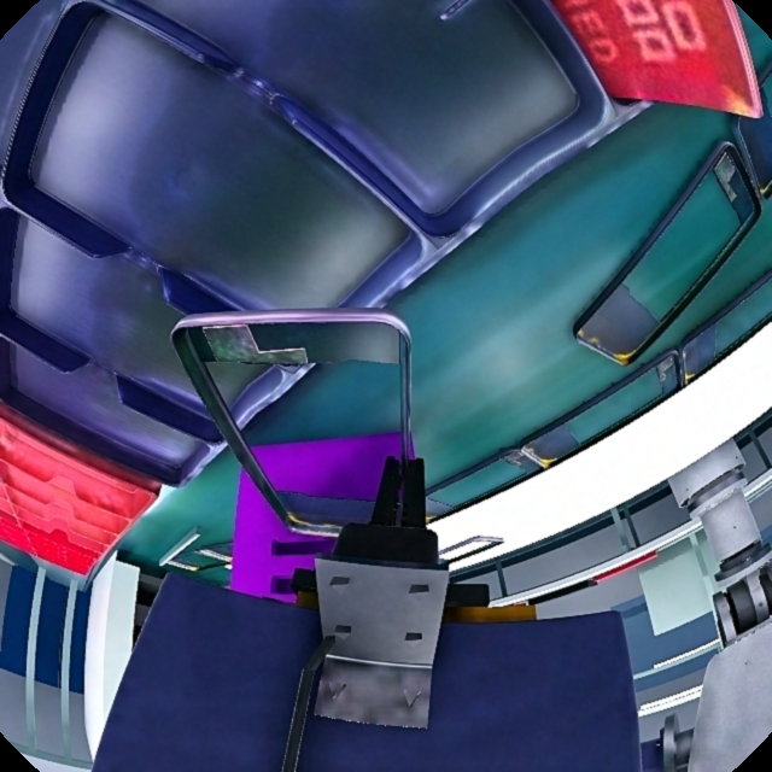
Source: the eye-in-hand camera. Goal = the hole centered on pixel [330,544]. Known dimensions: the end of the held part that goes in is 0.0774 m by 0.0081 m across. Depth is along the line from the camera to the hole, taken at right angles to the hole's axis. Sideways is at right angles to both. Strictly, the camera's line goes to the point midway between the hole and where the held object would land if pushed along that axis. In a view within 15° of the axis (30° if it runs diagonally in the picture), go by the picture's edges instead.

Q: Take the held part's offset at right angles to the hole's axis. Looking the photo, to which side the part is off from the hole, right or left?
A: Right

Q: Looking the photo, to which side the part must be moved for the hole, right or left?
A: Left

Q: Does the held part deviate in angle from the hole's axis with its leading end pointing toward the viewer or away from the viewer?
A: toward

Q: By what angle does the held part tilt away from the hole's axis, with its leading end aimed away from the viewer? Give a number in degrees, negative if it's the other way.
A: -1.8

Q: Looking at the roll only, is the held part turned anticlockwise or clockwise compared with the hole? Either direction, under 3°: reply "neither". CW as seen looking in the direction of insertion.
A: clockwise

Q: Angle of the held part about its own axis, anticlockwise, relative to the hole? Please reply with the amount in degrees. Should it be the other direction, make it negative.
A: -9.6

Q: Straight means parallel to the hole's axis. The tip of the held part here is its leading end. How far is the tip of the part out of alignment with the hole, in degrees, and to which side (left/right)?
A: 2.5 degrees, left

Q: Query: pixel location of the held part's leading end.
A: [346, 533]

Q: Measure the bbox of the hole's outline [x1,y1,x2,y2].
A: [271, 530, 392, 555]

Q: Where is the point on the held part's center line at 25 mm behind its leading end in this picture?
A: [341, 518]

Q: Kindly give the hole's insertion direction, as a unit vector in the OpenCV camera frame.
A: [0.06, 0.65, 0.75]

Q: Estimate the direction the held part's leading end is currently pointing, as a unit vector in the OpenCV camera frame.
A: [0.04, 0.69, 0.72]

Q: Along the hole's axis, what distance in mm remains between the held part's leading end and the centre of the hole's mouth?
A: 5.1 mm

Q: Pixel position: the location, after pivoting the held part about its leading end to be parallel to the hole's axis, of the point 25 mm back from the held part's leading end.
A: [340, 520]

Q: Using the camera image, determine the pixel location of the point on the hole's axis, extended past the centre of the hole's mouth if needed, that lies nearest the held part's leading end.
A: [328, 542]

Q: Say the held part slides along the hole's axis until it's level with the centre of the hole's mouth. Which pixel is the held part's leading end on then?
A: [348, 535]
